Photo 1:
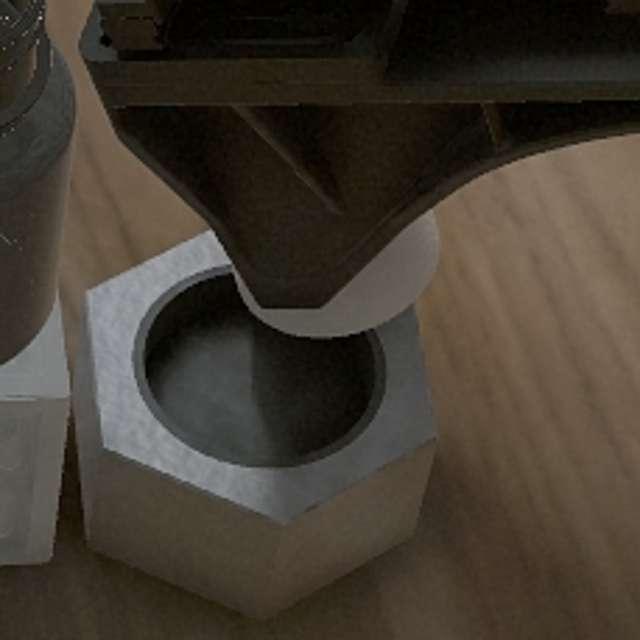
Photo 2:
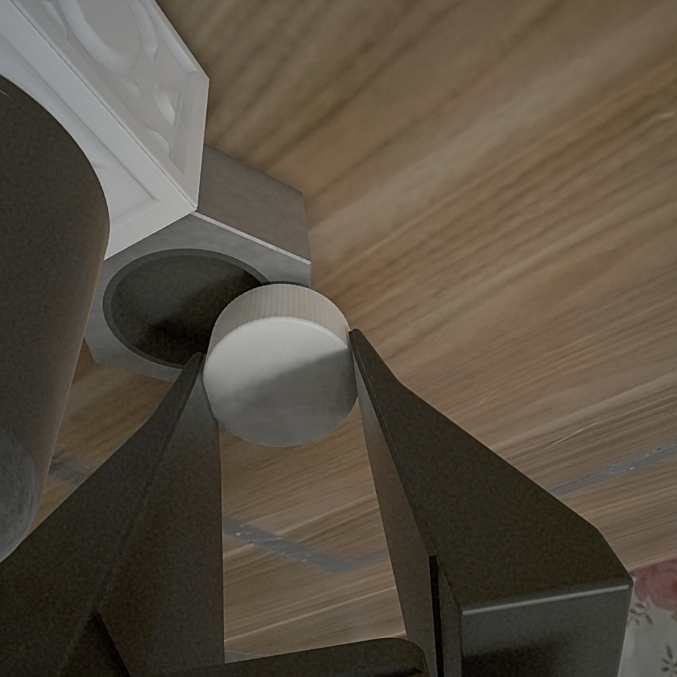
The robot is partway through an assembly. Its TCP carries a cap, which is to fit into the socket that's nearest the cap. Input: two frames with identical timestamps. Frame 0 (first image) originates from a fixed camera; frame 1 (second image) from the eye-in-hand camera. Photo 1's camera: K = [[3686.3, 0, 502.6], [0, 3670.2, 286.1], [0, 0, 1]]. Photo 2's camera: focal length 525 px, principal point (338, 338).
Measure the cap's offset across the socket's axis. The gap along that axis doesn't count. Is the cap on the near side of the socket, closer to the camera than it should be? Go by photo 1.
No
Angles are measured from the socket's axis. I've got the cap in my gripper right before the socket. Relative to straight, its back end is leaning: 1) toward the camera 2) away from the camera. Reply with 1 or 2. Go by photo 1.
2
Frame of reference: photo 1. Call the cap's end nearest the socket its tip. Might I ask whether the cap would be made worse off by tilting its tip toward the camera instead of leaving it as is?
Yes
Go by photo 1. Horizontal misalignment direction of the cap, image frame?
right
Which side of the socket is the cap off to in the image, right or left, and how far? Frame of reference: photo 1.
Right, 10 mm
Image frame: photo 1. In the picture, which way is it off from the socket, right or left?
right
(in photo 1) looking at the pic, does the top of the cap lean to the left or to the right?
left
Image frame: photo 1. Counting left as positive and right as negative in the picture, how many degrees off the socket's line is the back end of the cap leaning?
19°
